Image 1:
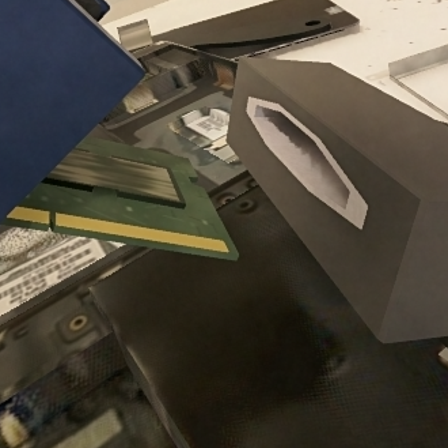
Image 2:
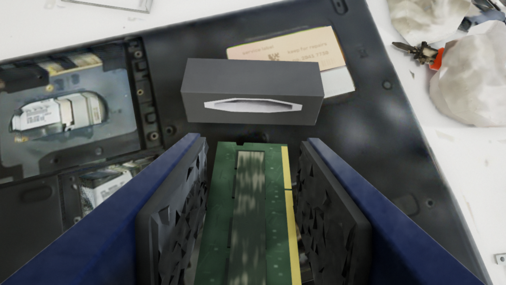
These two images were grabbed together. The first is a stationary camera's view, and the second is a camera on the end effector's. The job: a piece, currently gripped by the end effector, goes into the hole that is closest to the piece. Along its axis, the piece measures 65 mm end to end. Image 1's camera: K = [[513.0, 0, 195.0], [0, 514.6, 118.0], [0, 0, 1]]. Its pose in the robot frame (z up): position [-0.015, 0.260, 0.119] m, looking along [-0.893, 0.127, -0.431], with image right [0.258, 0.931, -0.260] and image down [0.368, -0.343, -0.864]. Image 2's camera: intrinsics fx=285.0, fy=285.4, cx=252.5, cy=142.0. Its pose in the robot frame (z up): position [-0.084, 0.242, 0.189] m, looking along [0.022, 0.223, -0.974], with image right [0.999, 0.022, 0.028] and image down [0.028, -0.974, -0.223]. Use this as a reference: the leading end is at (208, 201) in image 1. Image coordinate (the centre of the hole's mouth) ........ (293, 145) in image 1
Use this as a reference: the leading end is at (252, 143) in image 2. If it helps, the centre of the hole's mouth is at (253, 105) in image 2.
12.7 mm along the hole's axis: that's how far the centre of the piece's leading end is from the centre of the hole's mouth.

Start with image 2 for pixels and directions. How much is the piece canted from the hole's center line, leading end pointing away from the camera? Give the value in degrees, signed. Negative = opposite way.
12.4
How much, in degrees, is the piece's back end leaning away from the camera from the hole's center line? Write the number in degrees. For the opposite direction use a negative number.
-12.4
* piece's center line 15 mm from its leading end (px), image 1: (115, 183)
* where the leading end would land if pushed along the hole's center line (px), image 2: (252, 120)
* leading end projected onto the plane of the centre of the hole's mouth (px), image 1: (282, 199)
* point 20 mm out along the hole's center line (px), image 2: (252, 144)
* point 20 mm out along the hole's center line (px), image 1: (169, 144)
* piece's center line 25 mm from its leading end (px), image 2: (251, 190)
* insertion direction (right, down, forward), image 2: [0.01, -0.81, 0.59]
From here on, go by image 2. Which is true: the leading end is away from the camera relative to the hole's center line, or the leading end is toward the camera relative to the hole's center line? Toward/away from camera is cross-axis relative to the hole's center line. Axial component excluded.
away
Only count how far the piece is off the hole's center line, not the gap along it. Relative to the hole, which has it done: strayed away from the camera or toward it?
away
